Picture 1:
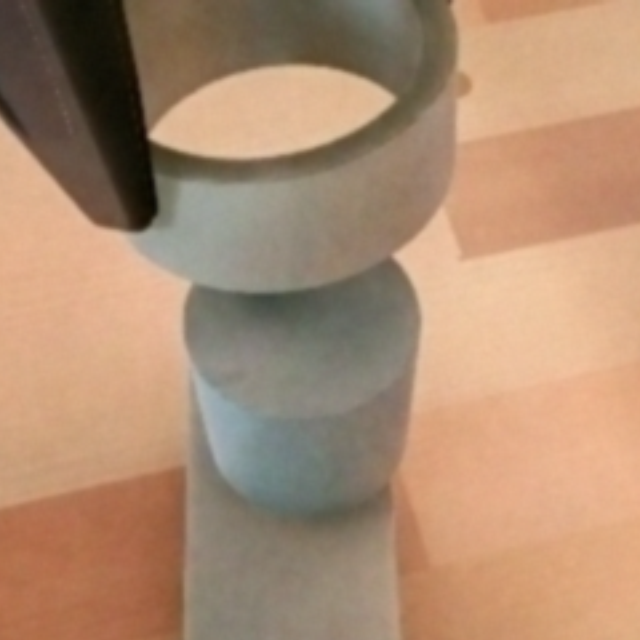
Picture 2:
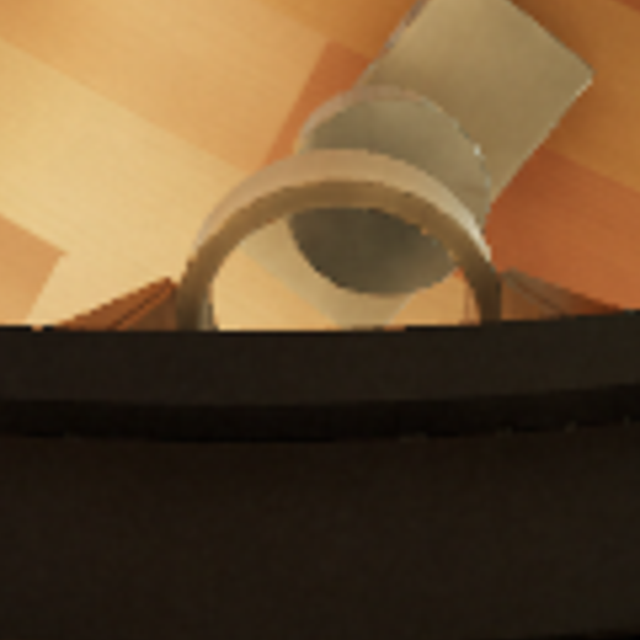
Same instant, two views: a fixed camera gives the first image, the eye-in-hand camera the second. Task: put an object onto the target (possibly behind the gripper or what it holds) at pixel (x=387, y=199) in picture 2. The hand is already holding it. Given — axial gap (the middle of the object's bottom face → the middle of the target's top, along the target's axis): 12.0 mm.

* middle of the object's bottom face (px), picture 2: (338, 294)
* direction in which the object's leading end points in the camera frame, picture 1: [0.06, 0.49, 0.87]

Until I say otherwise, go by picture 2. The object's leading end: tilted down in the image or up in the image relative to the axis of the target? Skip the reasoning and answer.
up
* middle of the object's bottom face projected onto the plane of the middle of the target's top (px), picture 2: (337, 275)
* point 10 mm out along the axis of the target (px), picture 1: (298, 263)
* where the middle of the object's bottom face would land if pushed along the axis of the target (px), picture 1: (284, 230)
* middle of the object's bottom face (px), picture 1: (279, 160)
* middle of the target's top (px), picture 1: (301, 315)
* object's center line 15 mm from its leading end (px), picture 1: (260, 43)
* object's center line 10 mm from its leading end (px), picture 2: (339, 321)

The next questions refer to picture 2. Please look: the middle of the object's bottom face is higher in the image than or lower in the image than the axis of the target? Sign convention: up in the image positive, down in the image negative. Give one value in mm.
-11.0

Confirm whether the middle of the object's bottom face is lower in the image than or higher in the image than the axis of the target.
lower
